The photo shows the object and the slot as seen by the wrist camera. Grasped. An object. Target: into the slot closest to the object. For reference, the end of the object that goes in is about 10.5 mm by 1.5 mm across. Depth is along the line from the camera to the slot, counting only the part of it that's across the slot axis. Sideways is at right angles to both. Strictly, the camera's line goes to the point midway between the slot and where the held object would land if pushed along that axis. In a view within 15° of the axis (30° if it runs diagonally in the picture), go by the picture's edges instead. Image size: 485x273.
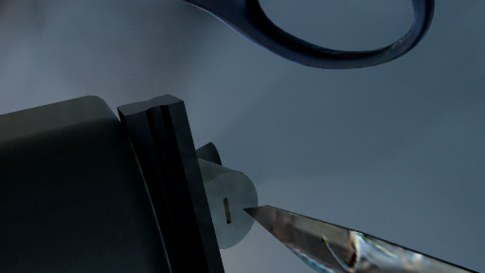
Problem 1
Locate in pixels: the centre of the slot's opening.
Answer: [227, 210]

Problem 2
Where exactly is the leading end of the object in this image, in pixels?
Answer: [243, 208]

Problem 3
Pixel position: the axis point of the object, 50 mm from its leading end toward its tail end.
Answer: [322, 241]

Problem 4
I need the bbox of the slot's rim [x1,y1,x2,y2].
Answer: [222, 197, 231, 224]

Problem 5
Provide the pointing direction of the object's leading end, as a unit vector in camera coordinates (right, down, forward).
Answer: [-0.50, -0.10, 0.86]

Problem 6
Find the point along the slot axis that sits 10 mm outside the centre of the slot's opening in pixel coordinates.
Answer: [242, 217]

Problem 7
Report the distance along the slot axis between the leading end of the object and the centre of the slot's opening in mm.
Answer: 5 mm

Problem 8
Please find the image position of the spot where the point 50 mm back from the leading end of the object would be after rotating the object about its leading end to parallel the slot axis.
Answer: [339, 248]

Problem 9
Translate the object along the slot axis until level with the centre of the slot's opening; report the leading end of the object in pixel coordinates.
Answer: [236, 205]

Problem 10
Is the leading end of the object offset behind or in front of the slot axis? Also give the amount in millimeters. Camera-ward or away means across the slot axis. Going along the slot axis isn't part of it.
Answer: Behind, 3 mm

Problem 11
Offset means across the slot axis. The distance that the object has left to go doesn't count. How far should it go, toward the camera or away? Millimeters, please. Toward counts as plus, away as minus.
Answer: +3 mm

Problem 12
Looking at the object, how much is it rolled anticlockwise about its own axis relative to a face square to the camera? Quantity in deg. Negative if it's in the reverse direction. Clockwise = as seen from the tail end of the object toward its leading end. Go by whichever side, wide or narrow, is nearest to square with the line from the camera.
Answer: 26

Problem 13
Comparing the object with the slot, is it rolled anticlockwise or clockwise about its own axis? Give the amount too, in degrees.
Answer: Clockwise, 14°

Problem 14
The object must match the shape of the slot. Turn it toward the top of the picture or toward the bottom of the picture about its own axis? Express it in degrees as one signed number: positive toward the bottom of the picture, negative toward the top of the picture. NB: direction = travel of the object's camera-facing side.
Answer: 14

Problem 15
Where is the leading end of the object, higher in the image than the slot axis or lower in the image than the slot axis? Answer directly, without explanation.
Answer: Higher

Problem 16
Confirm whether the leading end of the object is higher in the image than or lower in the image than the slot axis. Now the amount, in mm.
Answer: Higher, 3 mm

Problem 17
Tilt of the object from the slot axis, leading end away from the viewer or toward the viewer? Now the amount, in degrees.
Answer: Away, 9°
